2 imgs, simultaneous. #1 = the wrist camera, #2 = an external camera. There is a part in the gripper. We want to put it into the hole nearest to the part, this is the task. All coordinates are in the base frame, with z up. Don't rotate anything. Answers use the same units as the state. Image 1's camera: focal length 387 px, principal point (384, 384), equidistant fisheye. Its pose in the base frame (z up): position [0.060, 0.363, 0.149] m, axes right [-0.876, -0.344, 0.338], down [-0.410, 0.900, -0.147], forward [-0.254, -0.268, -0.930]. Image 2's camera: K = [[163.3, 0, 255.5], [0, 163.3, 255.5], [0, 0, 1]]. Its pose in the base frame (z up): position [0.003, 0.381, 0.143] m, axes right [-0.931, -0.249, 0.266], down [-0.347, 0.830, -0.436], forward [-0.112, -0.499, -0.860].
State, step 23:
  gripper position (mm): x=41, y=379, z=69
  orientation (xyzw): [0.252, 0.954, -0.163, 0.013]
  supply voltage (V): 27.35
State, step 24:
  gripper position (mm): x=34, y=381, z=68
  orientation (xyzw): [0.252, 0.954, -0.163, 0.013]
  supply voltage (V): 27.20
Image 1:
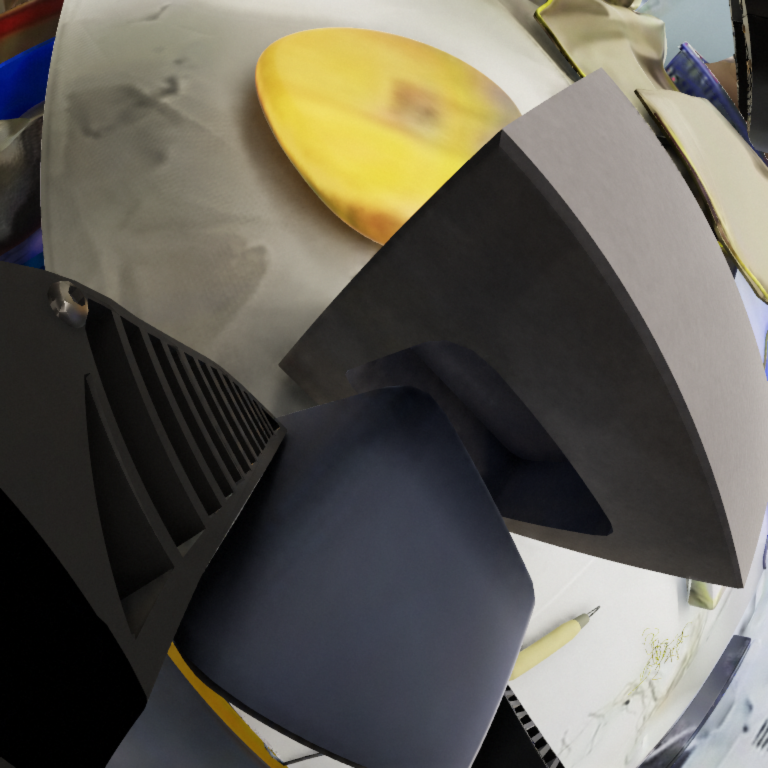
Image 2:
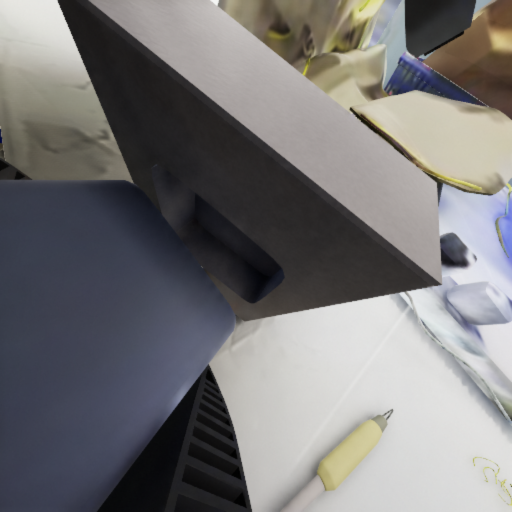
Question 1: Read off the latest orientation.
[0.252, 0.954, -0.163, 0.013]

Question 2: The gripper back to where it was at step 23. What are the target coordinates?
x=41, y=379, z=69

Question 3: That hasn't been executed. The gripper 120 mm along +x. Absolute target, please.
x=154, y=381, z=68
